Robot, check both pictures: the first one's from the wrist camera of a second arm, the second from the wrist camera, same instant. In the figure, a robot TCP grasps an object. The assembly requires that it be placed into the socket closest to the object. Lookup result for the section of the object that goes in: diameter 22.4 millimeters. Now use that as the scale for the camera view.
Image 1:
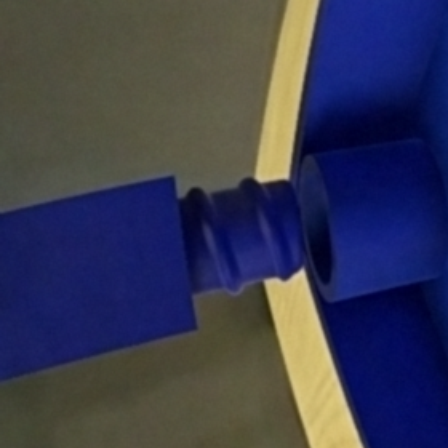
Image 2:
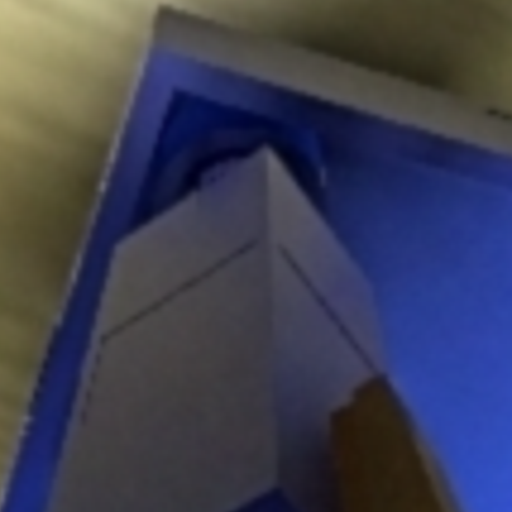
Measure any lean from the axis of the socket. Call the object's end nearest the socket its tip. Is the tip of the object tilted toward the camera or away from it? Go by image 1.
toward

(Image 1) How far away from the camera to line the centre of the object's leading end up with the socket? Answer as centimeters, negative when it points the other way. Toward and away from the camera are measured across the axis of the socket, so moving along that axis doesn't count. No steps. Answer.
-0.1

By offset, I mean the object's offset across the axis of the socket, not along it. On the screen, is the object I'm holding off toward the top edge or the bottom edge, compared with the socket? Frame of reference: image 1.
top

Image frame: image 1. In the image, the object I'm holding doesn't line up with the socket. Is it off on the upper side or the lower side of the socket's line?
upper

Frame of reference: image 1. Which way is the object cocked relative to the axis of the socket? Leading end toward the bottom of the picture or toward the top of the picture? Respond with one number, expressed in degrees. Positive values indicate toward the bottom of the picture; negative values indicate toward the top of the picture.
+1

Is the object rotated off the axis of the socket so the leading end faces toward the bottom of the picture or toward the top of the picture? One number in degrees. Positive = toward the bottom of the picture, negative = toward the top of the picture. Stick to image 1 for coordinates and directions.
+1

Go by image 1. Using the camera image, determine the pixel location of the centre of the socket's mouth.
(316, 229)

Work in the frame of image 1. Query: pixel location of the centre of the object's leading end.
(294, 225)

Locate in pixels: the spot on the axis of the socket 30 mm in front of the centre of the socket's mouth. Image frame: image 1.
(183, 258)

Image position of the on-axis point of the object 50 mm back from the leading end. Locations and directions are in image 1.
(72, 273)

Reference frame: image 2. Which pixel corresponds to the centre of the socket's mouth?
(240, 210)

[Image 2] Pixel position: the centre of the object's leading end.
(244, 211)

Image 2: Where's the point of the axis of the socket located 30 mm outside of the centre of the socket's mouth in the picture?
(241, 282)

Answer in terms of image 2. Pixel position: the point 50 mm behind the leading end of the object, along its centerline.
(241, 334)

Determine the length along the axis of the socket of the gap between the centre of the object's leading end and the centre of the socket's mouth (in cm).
0.5 cm

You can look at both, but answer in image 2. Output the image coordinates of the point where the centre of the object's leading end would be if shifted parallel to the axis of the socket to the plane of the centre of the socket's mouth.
(243, 200)

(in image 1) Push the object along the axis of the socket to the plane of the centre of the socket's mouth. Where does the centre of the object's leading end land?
(314, 221)

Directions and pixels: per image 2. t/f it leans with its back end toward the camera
true

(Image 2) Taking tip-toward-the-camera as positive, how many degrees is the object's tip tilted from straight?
-2 degrees
